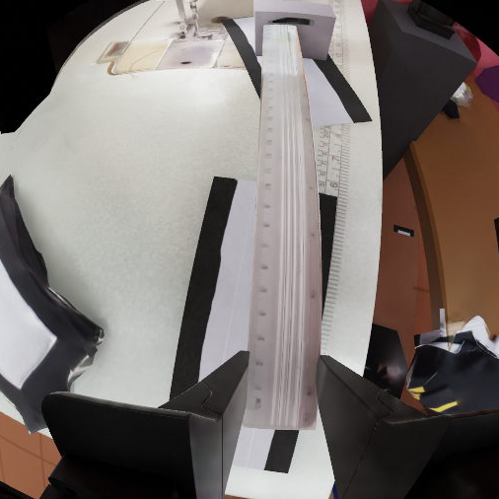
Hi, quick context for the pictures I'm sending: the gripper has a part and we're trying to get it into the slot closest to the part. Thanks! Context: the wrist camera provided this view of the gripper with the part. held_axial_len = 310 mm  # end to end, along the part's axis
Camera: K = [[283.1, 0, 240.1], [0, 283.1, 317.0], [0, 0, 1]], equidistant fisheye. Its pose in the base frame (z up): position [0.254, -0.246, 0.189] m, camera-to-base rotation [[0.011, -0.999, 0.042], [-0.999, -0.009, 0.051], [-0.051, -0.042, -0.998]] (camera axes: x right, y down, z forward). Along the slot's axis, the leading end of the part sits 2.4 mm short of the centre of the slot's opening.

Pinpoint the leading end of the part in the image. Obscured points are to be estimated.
(279, 25)
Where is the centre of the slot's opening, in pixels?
(291, 20)
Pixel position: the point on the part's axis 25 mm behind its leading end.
(280, 34)
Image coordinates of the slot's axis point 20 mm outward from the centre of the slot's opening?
(293, 29)
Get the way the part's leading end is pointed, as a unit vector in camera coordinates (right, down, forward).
[0.06, -0.99, 0.15]
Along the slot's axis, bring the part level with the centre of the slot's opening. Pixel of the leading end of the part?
(279, 24)
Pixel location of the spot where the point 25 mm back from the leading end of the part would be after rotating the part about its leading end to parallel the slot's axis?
(281, 37)
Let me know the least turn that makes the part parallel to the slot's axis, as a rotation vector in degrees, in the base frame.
[0, -6, 3]
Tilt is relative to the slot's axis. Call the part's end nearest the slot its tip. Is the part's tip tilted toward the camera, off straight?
No.
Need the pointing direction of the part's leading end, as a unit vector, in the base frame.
[0.99, -0.05, -0.11]
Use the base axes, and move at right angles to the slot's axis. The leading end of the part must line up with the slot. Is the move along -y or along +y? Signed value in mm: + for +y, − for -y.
-10.3
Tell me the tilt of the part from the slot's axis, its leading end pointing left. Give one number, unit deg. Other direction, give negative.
-1
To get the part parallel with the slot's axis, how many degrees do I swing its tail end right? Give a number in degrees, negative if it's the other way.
+1
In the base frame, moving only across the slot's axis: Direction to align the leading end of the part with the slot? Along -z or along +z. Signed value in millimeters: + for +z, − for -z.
+5.3
